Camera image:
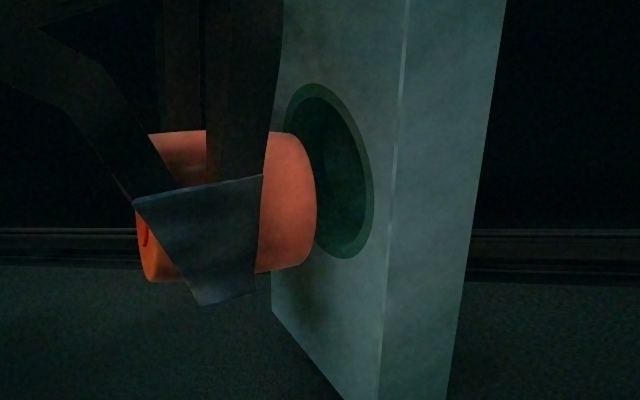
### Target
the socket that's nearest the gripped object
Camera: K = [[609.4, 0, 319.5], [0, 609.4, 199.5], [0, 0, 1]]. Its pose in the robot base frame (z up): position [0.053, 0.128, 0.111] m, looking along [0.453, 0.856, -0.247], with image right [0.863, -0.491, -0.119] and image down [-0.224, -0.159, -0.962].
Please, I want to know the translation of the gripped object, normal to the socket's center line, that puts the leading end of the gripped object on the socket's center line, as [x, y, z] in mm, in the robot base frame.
[0.0, -4.4, 6.3]
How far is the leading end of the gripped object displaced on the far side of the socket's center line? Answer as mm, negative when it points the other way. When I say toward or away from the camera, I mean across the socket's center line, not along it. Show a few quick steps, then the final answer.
Leading end at (292, 199), socket at (323, 173)
Gap along the axis ≈ 8.2 mm
Pushed straight in, it lands at (317, 192)
Its miss has a component of 9.7 px farther from the camera
Scale that way ≈ 1.66 px/mm
Offset = 9.7 / 1.66 = 5.8 mm
Answer: 5.8
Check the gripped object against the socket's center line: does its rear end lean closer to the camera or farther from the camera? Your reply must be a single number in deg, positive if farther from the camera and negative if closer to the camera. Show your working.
Leading end at (292, 199)
10 mm back along its center line: (257, 201)
If it were straight, that would be at (258, 207)
The difference has a component of 0.9 px farther from the camera
At about 1.36 px/mm, that's 0.9 / 1.36 = 0.7 mm
Its rear end leans asin(0.7 / 10) = 4° that way, so its leading end points closer to the camera
Answer: 4
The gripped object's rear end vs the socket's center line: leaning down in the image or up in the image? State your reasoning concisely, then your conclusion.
Leading end at (292, 199)
10 mm back along its center line: (257, 201)
If it were straight, that would be at (258, 207)
The difference has a component of 6.3 px up in the image
At about 3.73 px/mm, that's 6.3 / 3.73 = 1.7 mm
Its rear end leans asin(1.7 / 10) = 10° that way, so its leading end points down in the image
Answer: up
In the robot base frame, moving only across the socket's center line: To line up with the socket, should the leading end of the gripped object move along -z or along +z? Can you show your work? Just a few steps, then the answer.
Move down in the image ≈ -5.0 mm, along [0.00, -0.25, -0.97]
Move farther from the camera ≈ -5.9 mm, along [0.00, 0.97, -0.25]
z: -5.0 × -0.97 + -5.9 × -0.25 = 6.3 mm
Answer: +z
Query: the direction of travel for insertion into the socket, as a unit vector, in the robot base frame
[1.00, 0.00, 0.00]
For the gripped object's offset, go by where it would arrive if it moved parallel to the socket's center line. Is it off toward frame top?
No
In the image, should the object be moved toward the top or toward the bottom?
Top
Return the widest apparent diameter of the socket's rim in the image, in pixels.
153
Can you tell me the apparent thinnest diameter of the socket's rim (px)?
72
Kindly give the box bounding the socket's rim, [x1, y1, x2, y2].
[287, 96, 366, 246]
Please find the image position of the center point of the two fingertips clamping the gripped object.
(216, 273)
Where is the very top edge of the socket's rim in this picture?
(304, 98)
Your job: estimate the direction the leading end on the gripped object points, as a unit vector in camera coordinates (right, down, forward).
[0.92, -0.06, 0.39]
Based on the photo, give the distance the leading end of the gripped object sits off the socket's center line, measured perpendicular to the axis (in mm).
7.7
